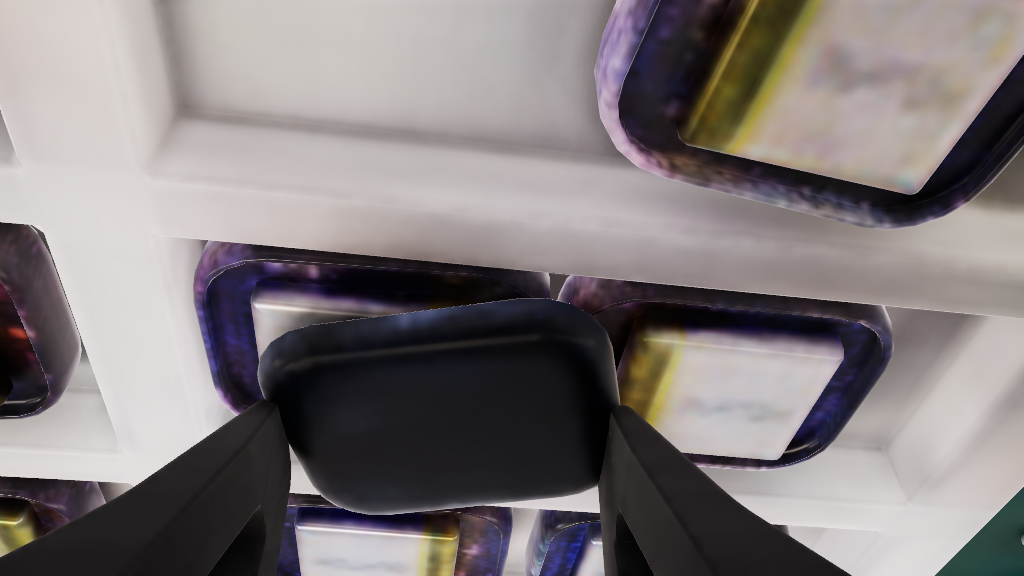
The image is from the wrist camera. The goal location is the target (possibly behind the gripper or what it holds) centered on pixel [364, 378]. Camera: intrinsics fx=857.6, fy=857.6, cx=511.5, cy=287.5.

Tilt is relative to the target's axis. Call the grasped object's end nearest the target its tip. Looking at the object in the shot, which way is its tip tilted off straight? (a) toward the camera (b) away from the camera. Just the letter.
b
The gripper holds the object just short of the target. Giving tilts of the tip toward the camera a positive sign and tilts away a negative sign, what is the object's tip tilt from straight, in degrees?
-4°
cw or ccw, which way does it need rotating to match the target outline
cw
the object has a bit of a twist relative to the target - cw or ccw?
ccw
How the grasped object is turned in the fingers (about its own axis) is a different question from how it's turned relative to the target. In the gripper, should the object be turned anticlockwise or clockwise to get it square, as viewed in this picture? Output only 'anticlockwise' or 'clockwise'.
clockwise
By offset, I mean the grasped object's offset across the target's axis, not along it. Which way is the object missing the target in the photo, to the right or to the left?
It's missing it to the right.
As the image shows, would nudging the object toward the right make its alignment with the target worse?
Yes
